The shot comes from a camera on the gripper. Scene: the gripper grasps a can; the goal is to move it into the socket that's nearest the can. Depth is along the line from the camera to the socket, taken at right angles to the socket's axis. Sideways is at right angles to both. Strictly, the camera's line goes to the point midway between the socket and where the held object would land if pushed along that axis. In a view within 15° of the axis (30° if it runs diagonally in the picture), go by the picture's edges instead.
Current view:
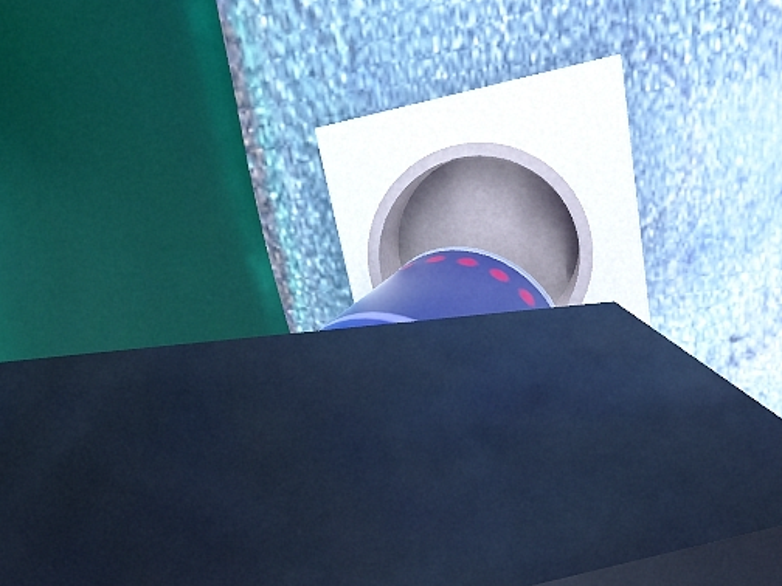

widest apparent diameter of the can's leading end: 203 px
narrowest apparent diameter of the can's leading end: 170 px
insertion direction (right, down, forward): [0.25, -0.32, 0.91]
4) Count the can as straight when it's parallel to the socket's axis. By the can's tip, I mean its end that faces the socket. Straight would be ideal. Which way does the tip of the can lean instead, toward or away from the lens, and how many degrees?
Toward the lens, 14°
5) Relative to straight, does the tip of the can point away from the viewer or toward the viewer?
toward
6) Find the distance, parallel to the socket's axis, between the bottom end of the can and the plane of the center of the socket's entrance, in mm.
Hard to tell when looking along the axis: about 0 to 19 mm. A side view would help.
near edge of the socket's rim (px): (526, 167)
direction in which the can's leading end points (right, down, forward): [0.46, -0.43, 0.78]
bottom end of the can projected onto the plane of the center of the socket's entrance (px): (473, 331)
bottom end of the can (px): (468, 343)
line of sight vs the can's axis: 33 deg
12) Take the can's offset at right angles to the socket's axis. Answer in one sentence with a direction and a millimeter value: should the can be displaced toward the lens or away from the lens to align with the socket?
It should be displaced 23 mm toward the lens.
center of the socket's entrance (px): (475, 259)
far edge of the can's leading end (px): (430, 412)
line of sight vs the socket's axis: 13 deg
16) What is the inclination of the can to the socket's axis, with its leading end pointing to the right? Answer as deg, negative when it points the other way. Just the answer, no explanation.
8
